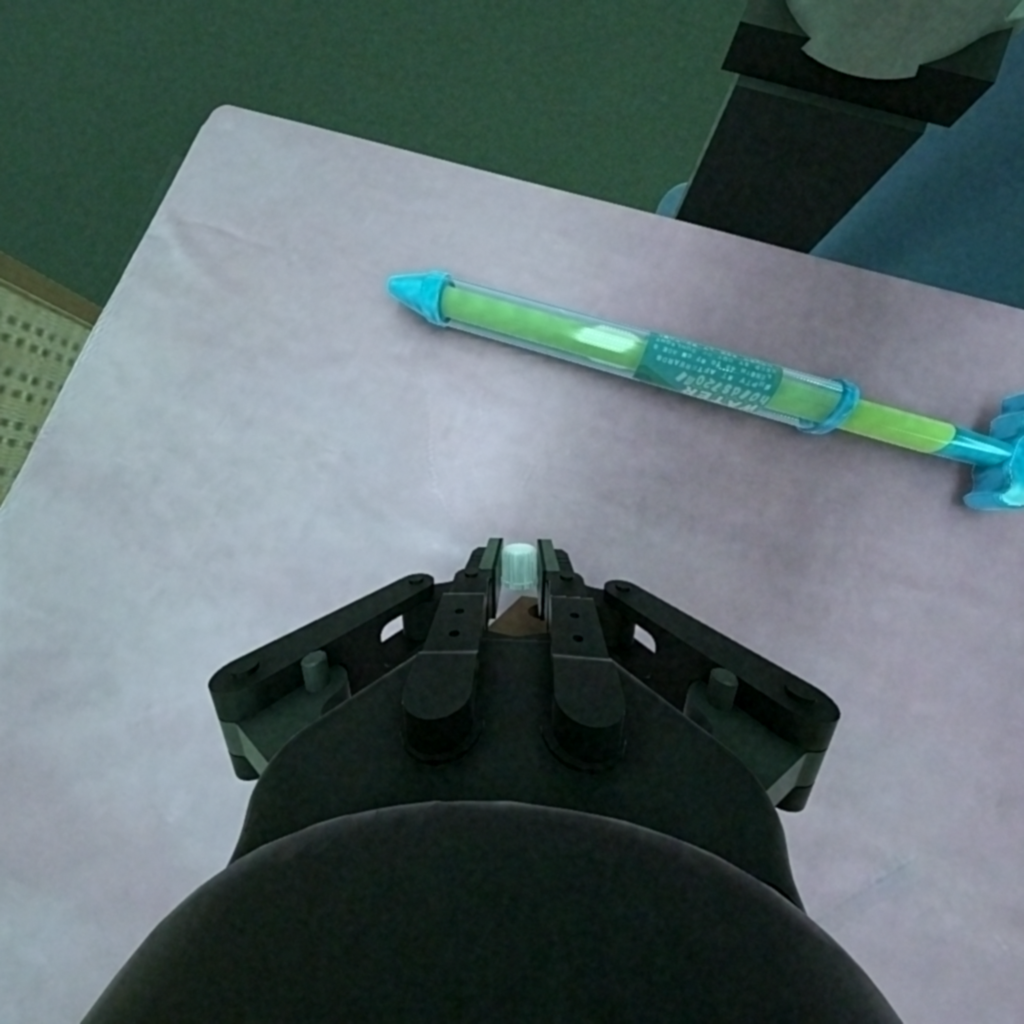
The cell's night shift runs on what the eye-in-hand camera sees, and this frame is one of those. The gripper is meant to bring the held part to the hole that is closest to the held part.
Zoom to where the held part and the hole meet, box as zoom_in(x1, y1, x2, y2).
zoom_in(420, 490, 580, 650)
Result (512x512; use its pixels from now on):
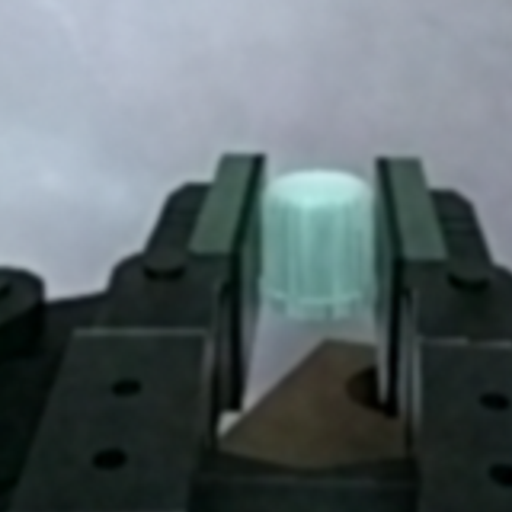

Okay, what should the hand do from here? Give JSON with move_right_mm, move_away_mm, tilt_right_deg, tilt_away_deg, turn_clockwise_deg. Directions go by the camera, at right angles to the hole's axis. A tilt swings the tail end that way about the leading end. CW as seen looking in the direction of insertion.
{"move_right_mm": 12.2, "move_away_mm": 3.3, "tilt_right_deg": -2, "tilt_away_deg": 4, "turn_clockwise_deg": 0}
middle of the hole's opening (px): (404, 386)
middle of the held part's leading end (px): (318, 295)
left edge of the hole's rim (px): (343, 388)
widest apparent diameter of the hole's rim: 122 px
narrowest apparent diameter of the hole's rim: 52 px
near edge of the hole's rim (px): (408, 414)
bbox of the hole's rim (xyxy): [343, 362, 465, 414]
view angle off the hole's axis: 66°
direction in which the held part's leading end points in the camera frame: [0.02, 0.98, 0.18]
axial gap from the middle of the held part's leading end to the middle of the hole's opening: 15.8 mm
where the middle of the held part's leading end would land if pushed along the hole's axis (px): (323, 398)
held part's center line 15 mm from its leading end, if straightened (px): (314, 195)
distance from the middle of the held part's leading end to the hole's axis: 12.7 mm
